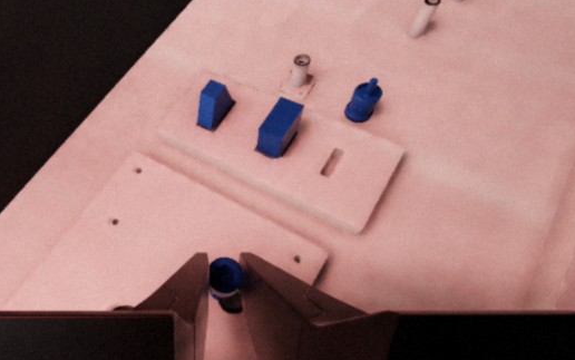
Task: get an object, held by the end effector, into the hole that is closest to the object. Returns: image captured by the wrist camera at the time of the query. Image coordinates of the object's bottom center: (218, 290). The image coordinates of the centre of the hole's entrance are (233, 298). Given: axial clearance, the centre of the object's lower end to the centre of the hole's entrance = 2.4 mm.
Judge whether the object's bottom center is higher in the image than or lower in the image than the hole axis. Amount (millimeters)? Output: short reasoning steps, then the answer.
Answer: Bottom at (218, 290), hole at (233, 298)
Gap along the axis ≈ 2.4 mm
Pushed straight in, it lands at (219, 291)
Its miss has a component of 7.0 px toward the top of the picture
Scale that way ≈ 2.37 px/mm
Offset = 7.0 / 2.37 = 3.0 mm
Answer: 3.0 mm higher
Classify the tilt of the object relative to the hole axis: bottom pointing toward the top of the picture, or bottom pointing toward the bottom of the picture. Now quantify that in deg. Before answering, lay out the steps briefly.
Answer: Bottom at (218, 290)
20 mm back along its center line: (223, 279)
If it were straight, that would be at (215, 280)
The difference has a component of 0.7 px toward the top of the picture
At about 2.75 px/mm, that's 0.7 / 2.75 = 0.3 mm
Its back end leans asin(0.3 / 20) = 1° that way, so its bottom points toward the bottom of the picture
Answer: 1° down
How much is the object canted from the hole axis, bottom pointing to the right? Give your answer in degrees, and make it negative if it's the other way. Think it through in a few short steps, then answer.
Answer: Bottom at (218, 290)
20 mm back along its center line: (223, 279)
If it were straight, that would be at (215, 280)
The difference has a component of 7.7 px to the right
At about 2.77 px/mm, that's 7.7 / 2.77 = 2.8 mm
Its back end leans asin(2.8 / 20) = 8° that way, so its bottom points to the left
Answer: -8
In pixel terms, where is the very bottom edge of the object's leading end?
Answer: (219, 300)
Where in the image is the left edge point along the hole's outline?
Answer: (222, 298)
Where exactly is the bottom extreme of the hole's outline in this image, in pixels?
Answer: (233, 308)
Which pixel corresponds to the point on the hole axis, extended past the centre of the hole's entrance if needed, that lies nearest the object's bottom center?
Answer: (232, 297)
